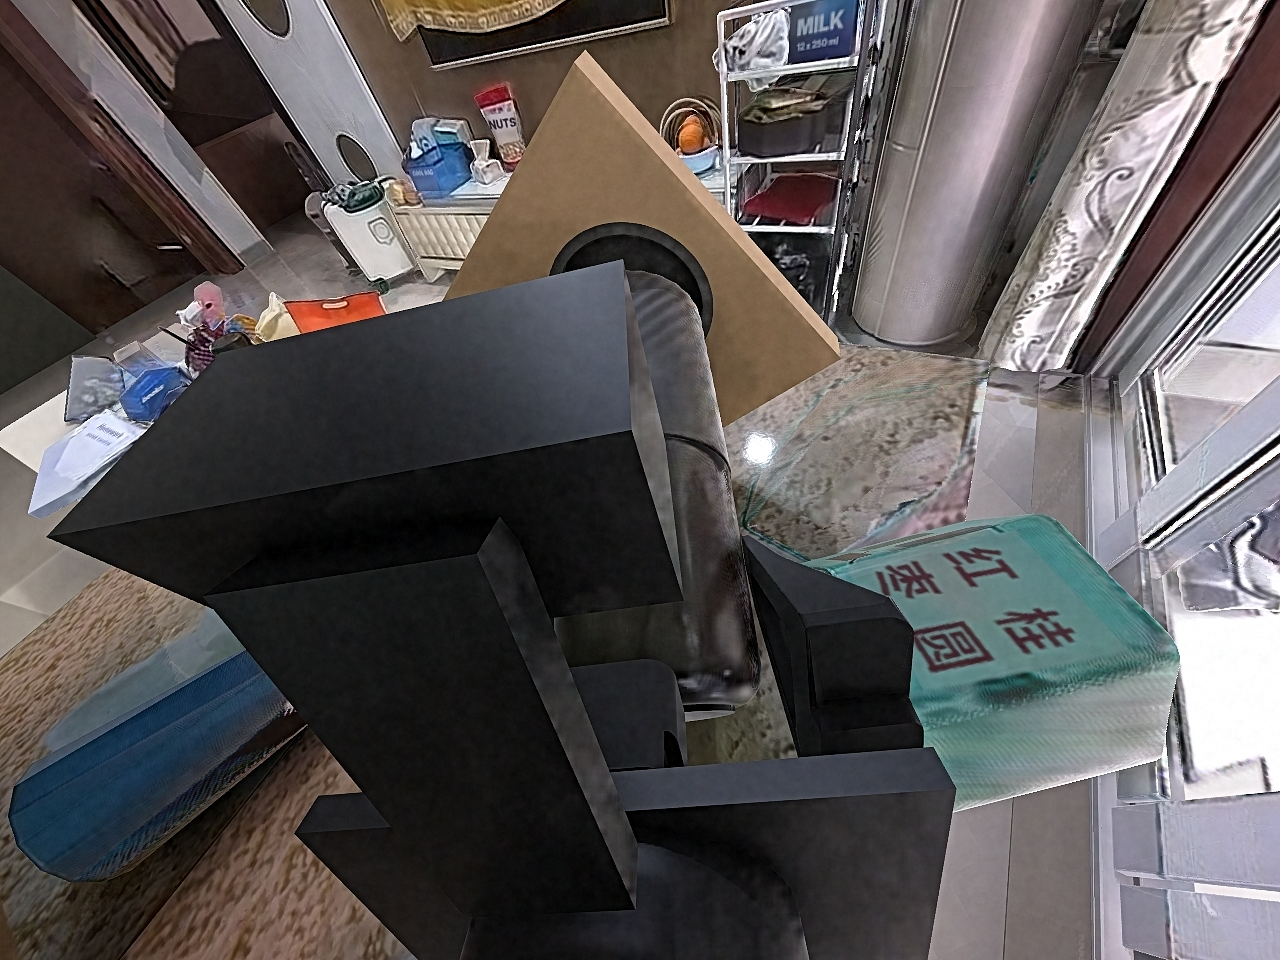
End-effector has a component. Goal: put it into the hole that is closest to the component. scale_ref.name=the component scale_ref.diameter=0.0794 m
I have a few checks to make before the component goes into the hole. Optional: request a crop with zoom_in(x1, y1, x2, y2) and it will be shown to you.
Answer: zoom_in(240, 130, 870, 760)
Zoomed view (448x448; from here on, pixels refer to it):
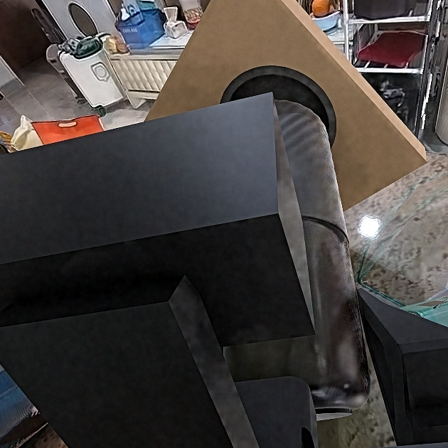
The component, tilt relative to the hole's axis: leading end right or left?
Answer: Left
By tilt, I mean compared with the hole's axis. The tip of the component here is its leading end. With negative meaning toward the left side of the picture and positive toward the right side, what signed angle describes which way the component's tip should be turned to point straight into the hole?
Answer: +13.2°
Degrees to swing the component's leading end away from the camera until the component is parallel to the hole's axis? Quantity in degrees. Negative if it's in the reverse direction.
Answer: 1.3
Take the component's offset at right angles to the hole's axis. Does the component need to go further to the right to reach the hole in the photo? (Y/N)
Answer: N
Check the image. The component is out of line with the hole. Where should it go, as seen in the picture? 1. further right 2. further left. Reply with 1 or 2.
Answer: 2
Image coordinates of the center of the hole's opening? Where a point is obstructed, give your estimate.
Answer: [276, 128]
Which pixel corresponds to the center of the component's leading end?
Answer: [275, 148]
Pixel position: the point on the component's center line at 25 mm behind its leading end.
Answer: [277, 172]
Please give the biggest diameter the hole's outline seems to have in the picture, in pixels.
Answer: 106
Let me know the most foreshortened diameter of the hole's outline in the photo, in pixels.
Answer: 92
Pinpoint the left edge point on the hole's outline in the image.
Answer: [225, 112]
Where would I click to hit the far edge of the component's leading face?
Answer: [265, 184]
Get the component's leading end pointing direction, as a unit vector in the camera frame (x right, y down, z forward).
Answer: [-0.07, -0.85, 0.53]
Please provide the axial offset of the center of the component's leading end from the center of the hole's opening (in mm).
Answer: 28
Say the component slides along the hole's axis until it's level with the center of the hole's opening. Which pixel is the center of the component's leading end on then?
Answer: [280, 126]
